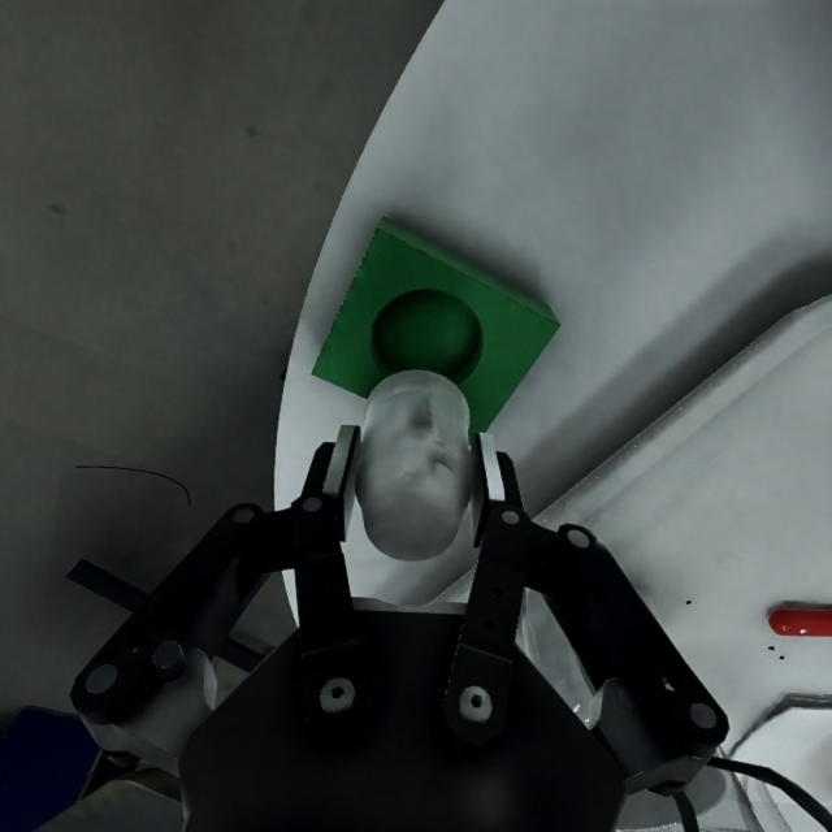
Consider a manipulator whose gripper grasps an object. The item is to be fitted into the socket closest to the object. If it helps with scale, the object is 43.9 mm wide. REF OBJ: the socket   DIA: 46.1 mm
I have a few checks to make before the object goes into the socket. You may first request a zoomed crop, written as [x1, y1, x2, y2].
[260, 260, 640, 640]
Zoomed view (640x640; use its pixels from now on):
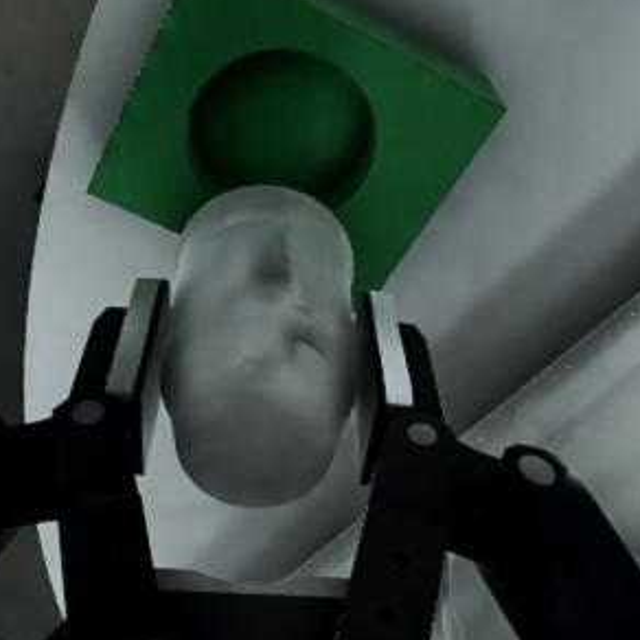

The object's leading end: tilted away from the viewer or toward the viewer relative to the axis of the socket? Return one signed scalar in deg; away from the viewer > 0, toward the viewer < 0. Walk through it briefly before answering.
If it were straight, the object would be seen about 31° from end-on
It's seen about 29° from end-on
Its tail end leans 31 - 29 = 2° toward the viewer, so its leading end points away from the viewer
=> 2

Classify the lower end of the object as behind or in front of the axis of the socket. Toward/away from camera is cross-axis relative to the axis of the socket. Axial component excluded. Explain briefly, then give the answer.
Leading end at (264, 264), socket at (280, 143)
Gap along the axis ≈ 9.4 mm
Pushed straight in, it lands at (265, 245)
Its miss has a component of 102.6 px away from the viewer
Scale that way ≈ 3.59 px/mm
Offset = 102.6 / 3.59 = 28.6 mm
=> behind
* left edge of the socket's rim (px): (184, 141)
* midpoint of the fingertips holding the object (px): (262, 308)
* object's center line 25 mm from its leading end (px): (261, 318)
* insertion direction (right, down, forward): [0.02, -0.52, 0.85]
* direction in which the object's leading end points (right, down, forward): [0.03, -0.48, 0.88]
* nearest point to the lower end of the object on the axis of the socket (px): (280, 159)
